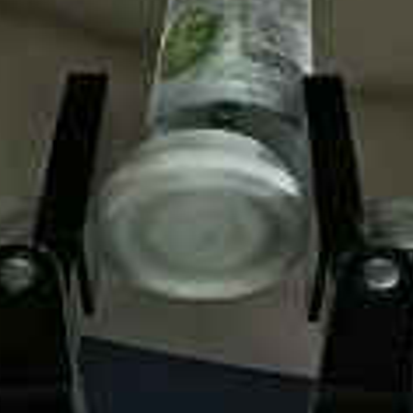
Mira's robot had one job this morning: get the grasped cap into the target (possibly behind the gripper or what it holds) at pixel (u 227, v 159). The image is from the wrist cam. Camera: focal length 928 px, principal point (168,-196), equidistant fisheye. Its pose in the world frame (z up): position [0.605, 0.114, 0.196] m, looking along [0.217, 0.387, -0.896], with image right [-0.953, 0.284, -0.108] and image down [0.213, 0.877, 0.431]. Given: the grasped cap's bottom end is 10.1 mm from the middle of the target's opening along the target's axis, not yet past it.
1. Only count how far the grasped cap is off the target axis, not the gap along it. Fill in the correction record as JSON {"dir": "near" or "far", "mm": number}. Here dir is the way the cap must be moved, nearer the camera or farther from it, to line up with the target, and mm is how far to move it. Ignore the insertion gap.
{"dir": "far", "mm": 4.0}
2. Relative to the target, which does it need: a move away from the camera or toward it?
away
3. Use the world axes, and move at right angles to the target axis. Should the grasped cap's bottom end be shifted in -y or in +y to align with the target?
+y
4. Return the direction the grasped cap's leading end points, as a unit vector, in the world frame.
[0.06, -0.02, -1.00]
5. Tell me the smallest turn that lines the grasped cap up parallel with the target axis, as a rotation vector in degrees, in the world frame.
[1, 3, 0]
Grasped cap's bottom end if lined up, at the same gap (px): (224,204)
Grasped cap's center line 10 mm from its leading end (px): (201,234)
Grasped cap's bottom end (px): (202,186)
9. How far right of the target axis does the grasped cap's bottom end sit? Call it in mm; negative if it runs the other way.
-3.8
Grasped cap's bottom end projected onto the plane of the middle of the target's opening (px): (207,142)
